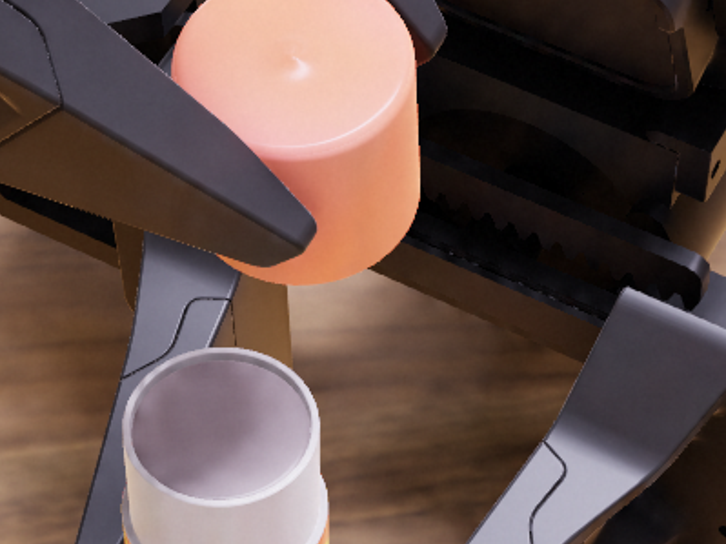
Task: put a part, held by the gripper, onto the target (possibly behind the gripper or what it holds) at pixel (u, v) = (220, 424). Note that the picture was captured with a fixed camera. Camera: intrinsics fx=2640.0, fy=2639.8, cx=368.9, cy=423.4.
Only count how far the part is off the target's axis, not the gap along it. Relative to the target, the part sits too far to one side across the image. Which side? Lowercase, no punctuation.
right

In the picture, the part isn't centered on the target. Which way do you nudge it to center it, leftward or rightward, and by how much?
Leftward, 11 mm

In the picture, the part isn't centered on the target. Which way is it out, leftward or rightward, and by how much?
Rightward, 11 mm

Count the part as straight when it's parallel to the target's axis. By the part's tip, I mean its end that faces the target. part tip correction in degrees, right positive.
-3

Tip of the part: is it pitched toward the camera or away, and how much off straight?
Away, 6°

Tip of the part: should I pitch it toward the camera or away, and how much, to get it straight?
Toward, 6°

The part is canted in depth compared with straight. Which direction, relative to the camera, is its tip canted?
Away from the camera

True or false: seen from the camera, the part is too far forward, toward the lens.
False
